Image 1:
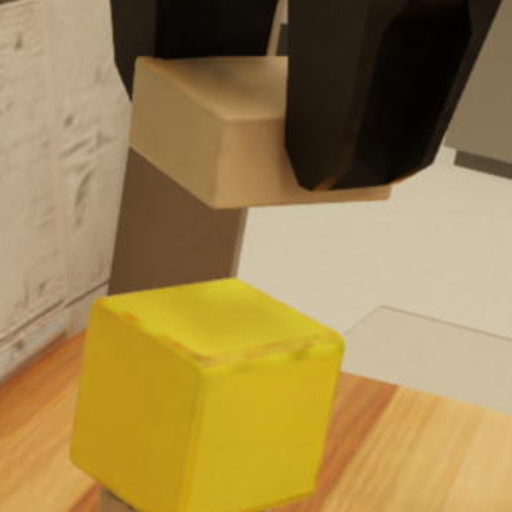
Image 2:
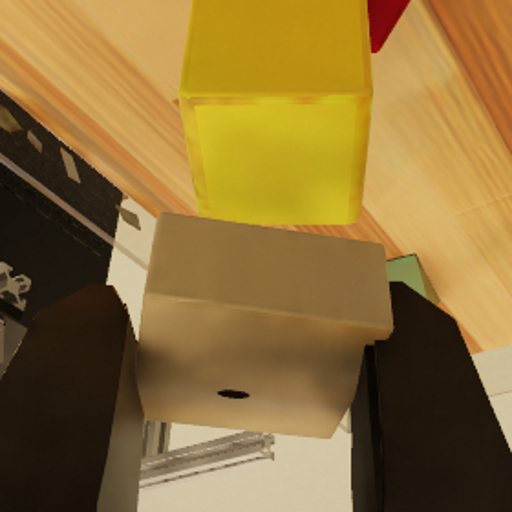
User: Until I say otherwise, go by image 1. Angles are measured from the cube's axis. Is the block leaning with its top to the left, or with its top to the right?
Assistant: Top to the left
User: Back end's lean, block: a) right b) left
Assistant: b
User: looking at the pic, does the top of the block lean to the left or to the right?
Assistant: left
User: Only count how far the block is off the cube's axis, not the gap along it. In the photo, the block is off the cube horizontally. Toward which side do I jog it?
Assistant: The left side
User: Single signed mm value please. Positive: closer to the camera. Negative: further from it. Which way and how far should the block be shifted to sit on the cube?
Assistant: -2.2
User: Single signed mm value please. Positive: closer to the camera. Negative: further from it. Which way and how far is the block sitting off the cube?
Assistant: 2.2
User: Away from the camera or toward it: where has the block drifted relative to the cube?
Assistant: Toward it
